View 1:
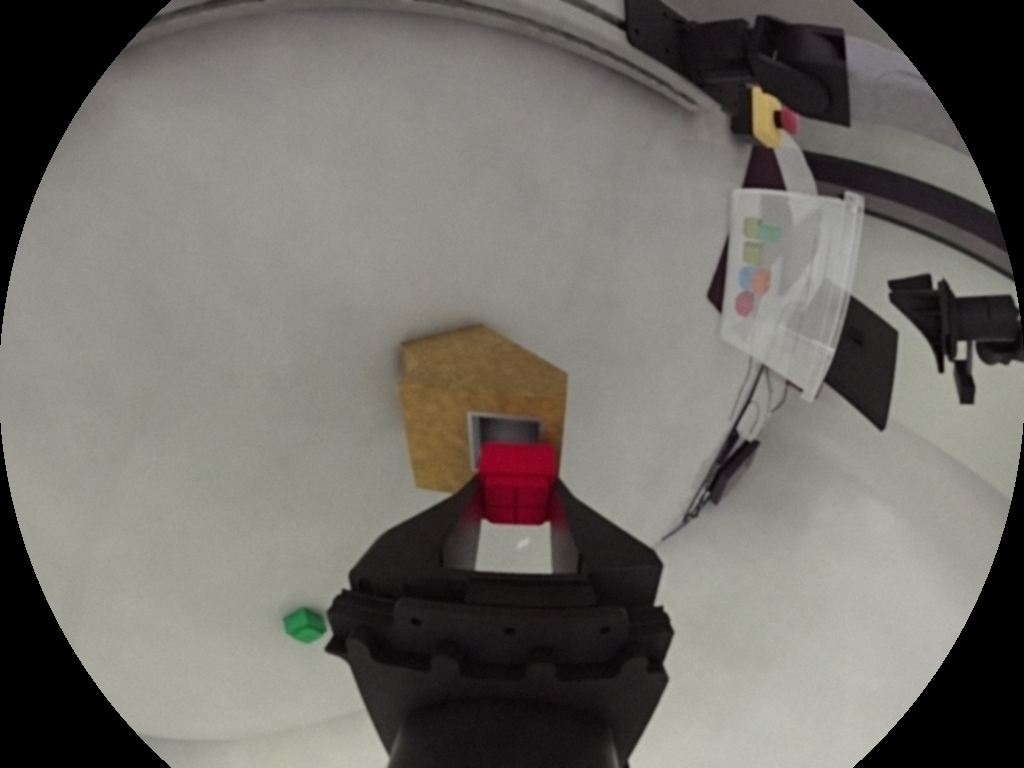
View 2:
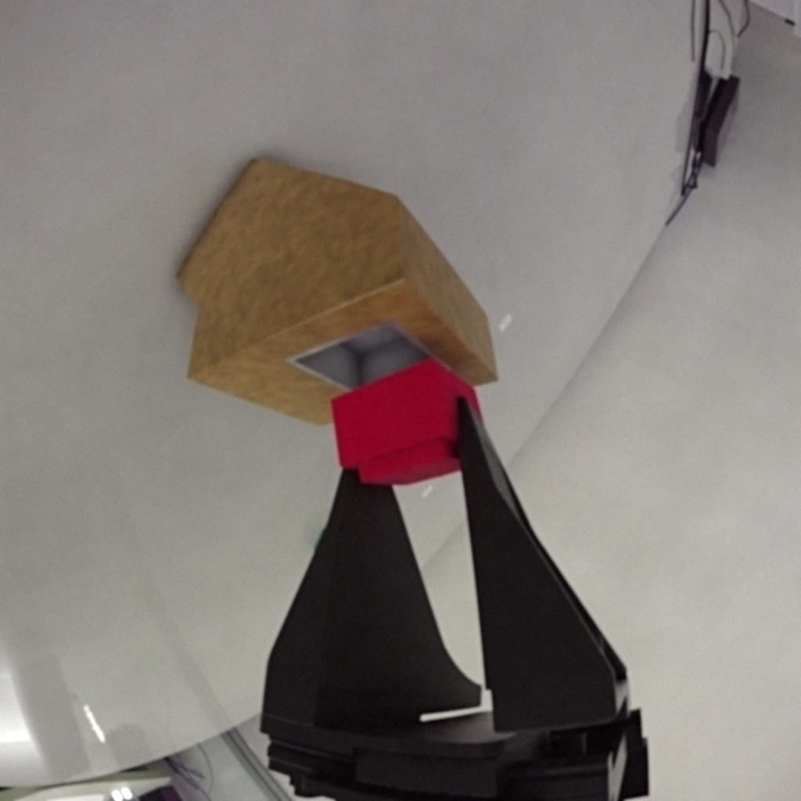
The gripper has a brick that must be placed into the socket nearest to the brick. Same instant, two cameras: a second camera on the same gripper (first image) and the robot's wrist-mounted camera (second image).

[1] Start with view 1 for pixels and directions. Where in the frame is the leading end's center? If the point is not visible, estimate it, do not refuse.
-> (518, 469)
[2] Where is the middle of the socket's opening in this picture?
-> (505, 446)
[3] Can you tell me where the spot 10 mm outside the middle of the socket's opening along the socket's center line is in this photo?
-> (501, 458)
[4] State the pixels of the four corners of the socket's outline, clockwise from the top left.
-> (471, 415), (539, 421), (536, 475), (474, 468)
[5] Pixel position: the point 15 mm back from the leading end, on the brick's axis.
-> (516, 492)
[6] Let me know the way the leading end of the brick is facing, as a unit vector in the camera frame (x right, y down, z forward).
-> [0.06, -0.48, 0.88]
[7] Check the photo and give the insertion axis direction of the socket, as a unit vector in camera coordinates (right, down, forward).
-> [0.16, -0.42, 0.89]
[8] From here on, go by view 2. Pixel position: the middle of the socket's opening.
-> (371, 364)
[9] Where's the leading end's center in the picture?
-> (407, 393)
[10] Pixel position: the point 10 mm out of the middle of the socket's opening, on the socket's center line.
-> (372, 395)
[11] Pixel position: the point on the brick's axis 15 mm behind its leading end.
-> (417, 443)
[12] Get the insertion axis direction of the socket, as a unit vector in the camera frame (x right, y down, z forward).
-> [-0.06, -0.94, 0.35]
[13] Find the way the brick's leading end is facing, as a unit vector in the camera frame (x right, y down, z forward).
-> [-0.18, -0.92, 0.34]
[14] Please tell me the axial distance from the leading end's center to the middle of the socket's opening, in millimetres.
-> 9.5 mm
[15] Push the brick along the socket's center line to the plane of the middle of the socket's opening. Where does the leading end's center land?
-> (405, 364)
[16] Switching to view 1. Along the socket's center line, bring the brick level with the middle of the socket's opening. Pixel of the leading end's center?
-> (521, 457)
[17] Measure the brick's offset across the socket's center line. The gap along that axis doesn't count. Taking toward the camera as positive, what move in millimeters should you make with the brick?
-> 4.1 mm
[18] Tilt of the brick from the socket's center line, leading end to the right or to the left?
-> Left
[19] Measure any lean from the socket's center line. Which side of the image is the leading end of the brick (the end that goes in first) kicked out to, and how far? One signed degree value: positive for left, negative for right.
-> 6°
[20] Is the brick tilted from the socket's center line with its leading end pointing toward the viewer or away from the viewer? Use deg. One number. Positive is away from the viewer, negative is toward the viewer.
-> -2
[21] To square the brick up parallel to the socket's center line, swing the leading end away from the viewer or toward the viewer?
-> Away
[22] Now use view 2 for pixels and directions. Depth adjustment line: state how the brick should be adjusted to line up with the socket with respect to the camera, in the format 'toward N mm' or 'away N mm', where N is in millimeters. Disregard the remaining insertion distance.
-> toward 1.0 mm
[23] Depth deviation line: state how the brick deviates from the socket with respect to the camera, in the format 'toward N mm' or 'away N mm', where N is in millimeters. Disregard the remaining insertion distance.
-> away 1.0 mm
